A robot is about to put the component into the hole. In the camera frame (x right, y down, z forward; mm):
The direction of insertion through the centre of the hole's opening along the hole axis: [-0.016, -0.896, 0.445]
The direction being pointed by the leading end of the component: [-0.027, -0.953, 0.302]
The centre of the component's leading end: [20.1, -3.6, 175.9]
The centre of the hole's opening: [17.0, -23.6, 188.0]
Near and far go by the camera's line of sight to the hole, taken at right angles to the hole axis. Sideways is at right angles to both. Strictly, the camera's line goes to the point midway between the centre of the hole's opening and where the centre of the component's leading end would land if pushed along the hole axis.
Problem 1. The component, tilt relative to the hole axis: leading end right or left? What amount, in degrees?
right, 0.4°

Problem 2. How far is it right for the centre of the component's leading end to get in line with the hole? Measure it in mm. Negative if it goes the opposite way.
-3.0

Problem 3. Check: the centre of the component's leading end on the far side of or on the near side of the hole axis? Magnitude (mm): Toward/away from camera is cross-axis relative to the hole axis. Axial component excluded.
near side, 1.6 mm

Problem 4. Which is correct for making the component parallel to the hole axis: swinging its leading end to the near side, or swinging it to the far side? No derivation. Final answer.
far side
